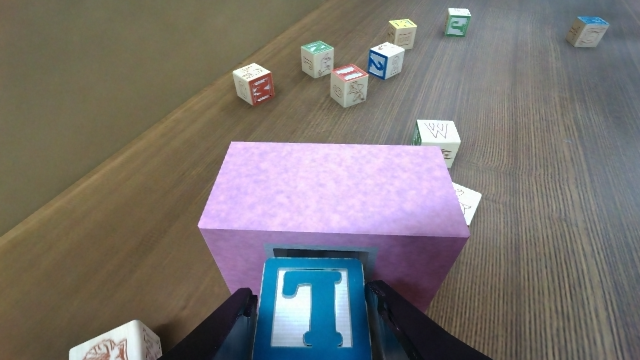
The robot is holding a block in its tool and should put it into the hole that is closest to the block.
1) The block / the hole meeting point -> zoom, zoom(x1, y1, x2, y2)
zoom(210, 160, 410, 360)
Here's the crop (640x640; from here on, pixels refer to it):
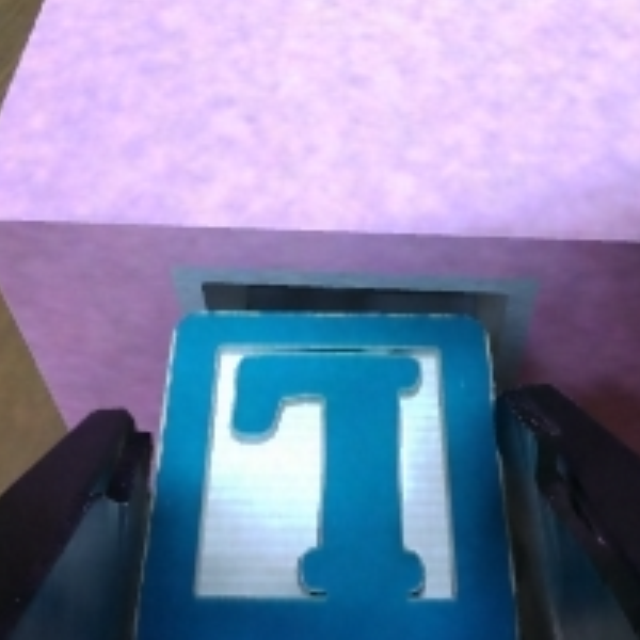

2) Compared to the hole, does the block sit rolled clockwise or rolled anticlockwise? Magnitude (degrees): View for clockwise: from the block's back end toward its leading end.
clockwise, 2°
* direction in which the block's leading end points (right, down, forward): [0.00, -0.72, 0.69]
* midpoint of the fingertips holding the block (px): (324, 447)
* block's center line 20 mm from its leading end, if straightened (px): (315, 580)

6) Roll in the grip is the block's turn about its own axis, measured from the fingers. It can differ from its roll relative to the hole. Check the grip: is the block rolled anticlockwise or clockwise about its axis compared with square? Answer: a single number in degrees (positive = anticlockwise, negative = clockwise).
-2
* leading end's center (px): (329, 381)

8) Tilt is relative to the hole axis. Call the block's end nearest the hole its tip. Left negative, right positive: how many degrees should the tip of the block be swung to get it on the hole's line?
3°

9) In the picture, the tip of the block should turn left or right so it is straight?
right
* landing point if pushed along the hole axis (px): (331, 350)

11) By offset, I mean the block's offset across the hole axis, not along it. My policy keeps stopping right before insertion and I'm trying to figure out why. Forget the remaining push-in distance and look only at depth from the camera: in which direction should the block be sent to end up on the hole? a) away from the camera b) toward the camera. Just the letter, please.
a
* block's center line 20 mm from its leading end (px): (326, 581)
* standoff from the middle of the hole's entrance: 3.6 mm
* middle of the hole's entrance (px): (354, 361)
